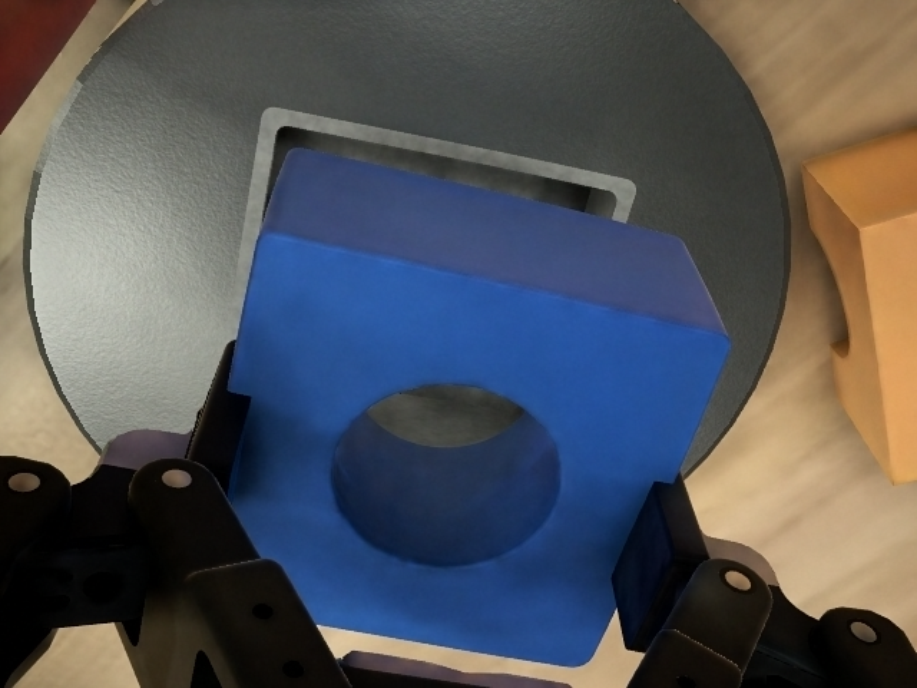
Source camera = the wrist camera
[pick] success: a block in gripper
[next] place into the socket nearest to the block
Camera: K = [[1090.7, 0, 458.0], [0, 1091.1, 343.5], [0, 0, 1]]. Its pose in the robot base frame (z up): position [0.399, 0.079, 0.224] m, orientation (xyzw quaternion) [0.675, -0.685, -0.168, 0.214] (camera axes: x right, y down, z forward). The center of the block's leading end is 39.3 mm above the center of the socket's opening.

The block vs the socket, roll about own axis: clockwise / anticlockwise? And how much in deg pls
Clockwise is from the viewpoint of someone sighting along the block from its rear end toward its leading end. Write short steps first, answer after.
Across its leading end, its midline runs from [253, 325] to [626, 403]
Matched to the socket, that would run from [252, 327] to [627, 400]
So it's rolled about 1° clockwise
Final answer: Clockwise, 1°
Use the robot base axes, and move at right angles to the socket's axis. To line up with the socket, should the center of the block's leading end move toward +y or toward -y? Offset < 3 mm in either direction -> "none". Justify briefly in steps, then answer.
Move to the right ≈ -5.0 mm, along [0.06, -1.00, 0.00]
Move further from the camera ≈ 9.5 mm, along [-1.00, -0.06, 0.00]
y: -5.0 × -1.0 + 9.5 × -0.06 = 4.4 mm
Final answer: +y
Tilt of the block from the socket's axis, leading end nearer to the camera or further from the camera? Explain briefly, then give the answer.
If it were straight, the block would be seen about 33° from end-on
It's seen about 31° from end-on
Its rear end leans 33 - 31 = 2° nearer to the camera, so its leading end points further from the camera
Final answer: Further
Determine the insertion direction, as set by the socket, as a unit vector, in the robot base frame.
[0.00, 0.00, -1.00]
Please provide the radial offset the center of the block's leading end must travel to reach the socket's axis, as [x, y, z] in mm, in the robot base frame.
[-9.8, 4.4, 0.0]
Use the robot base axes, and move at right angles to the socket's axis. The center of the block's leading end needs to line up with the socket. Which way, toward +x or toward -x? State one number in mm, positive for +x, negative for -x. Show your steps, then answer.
Move to the right ≈ -5.0 mm, along [0.06, -1.00, 0.00]
Move further from the camera ≈ 9.5 mm, along [-1.00, -0.06, 0.00]
x: -5.0 × 0.06 + 9.5 × -1.0 = -9.8 mm
Final answer: -9.8
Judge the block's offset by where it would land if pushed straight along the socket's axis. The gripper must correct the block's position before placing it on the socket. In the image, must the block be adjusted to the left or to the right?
To the left
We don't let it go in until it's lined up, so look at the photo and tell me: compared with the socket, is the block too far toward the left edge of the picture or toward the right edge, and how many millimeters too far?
Toward the right edge, 5.0 mm
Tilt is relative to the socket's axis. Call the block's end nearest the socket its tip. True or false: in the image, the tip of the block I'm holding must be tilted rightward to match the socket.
False
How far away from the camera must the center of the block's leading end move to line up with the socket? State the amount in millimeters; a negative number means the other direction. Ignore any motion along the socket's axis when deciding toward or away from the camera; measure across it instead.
9.5
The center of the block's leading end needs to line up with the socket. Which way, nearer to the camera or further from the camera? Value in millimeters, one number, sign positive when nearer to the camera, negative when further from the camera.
-9.5
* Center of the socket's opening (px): [416, 310]
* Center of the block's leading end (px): [444, 365]
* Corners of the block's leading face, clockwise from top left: [286, 141], [691, 235], [570, 545], [225, 479]
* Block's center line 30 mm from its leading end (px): [444, 453]
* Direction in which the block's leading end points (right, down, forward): [-0.01, -0.50, 0.87]
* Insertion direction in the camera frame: [-0.07, -0.52, 0.85]
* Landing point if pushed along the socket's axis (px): [434, 272]
